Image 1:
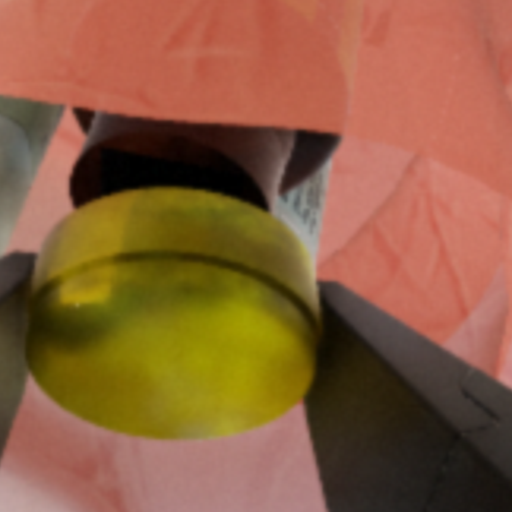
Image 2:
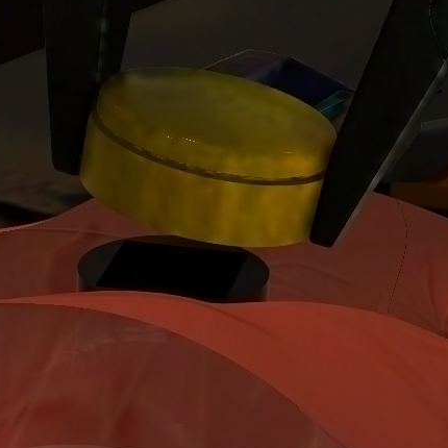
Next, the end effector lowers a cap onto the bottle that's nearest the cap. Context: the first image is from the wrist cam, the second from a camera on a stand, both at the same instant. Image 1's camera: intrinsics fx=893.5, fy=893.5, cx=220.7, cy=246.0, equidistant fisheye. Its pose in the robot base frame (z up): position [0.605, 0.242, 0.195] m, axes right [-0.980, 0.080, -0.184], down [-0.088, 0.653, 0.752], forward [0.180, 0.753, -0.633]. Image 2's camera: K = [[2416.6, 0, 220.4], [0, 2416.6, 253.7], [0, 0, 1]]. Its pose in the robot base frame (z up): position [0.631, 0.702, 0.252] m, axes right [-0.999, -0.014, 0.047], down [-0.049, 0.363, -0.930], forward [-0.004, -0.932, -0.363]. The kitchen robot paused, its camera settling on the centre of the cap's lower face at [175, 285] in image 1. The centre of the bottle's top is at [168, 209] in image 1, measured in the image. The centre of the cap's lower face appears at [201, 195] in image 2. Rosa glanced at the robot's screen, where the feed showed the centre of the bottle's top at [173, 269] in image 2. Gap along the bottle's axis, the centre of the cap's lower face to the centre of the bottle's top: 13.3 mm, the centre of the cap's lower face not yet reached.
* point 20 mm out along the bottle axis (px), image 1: [135, 316]
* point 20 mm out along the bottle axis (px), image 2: [178, 152]
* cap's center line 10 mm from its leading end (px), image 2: [214, 137]
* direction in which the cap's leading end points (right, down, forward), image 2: [-0.21, 0.91, 0.37]
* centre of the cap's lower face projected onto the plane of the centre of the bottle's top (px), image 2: [197, 272]
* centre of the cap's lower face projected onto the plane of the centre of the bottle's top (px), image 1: [194, 216]
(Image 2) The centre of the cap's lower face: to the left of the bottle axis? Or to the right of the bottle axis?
right
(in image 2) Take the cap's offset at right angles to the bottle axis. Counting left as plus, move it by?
3.9 mm
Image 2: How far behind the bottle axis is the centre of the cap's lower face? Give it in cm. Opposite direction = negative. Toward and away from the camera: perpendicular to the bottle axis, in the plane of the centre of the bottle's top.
-0.10
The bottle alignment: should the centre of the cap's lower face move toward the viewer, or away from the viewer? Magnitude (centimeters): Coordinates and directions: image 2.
0.10 cm away
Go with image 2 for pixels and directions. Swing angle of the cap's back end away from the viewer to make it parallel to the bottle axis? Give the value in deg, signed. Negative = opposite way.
1
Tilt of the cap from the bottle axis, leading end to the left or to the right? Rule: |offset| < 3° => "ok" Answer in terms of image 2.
left
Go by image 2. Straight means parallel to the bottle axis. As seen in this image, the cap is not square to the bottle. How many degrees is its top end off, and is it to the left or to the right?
9 degrees, to the right
